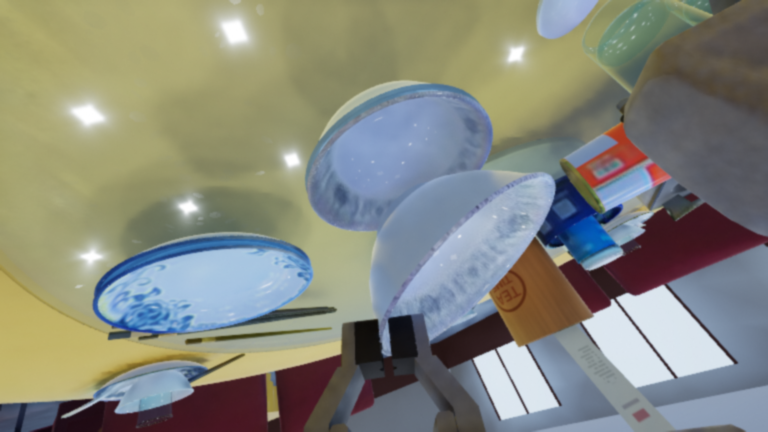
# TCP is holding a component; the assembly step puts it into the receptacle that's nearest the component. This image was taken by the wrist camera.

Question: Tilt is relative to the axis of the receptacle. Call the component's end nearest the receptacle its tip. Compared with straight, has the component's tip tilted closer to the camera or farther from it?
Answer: Farther from the camera.
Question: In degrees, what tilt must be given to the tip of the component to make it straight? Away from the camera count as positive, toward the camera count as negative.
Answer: -4°
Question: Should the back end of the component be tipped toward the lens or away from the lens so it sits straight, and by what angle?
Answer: Away from the lens, 4°
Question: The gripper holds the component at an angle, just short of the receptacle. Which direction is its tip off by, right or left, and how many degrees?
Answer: Left, 19 degrees
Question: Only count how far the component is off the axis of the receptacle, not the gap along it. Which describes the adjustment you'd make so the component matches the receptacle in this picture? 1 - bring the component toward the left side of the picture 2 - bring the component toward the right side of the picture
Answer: 2
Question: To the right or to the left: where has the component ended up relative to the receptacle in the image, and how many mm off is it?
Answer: To the left, 6.8 mm
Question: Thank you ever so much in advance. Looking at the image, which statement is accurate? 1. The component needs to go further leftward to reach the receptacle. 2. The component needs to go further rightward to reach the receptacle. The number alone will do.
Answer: 2
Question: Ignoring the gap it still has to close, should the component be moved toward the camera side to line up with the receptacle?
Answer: Yes
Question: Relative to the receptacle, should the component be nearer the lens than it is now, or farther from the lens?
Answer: Nearer
